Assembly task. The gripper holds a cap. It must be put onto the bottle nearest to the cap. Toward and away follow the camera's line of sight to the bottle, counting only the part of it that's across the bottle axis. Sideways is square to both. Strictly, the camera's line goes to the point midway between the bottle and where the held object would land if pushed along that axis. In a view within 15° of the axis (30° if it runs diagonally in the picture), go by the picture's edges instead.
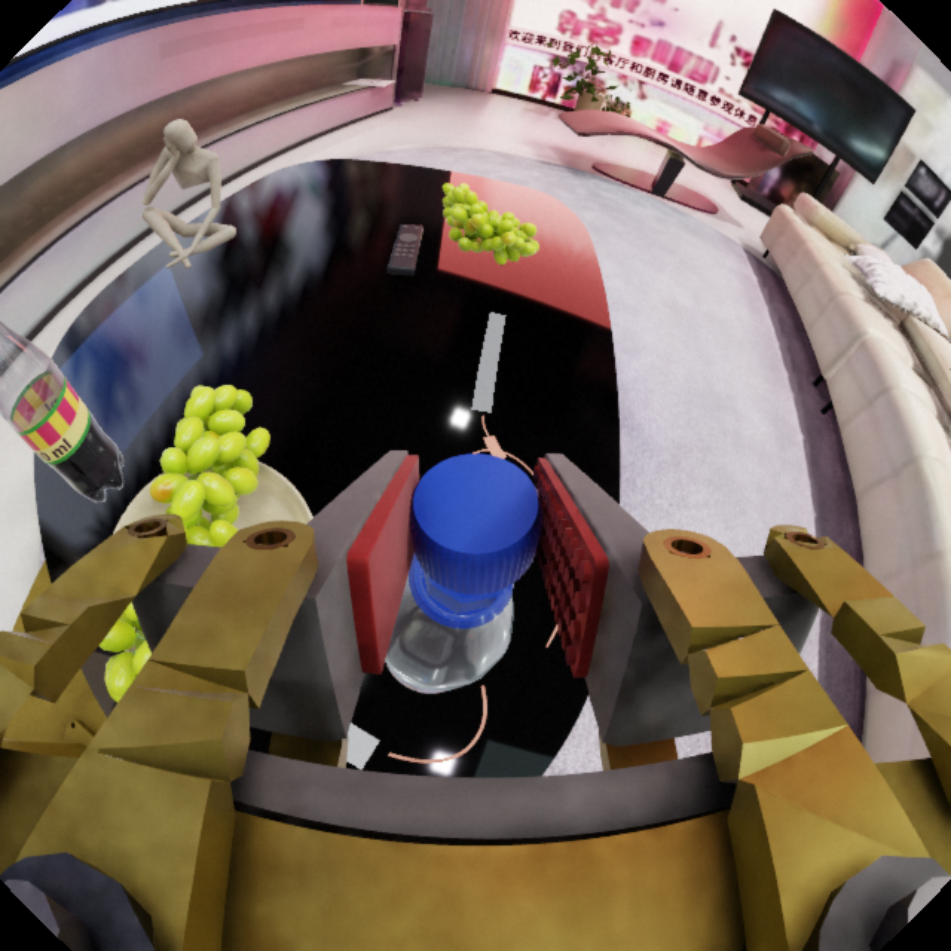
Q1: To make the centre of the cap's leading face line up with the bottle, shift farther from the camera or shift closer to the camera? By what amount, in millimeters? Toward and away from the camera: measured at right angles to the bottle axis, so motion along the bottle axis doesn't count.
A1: closer, 1.6 mm

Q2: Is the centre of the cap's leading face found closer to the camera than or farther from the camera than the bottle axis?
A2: farther

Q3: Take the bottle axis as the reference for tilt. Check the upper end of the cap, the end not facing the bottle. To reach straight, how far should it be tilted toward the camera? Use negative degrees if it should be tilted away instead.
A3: 6.5°

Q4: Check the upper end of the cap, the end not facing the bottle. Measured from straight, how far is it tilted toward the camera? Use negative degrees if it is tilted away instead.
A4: -6.5°

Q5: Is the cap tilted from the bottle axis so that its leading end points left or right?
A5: right

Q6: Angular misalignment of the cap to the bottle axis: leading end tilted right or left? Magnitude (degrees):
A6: right, 11.3 degrees
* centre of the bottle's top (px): x=469, y=558
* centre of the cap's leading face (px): x=475, y=538
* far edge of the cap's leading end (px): x=495, y=493
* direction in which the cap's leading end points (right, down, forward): [-0.01, 0.65, 0.76]
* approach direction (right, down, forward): [-0.15, 0.50, 0.85]
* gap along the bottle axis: 10.0 mm
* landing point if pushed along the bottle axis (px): x=469, y=552
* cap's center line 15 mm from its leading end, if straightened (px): x=485, y=513
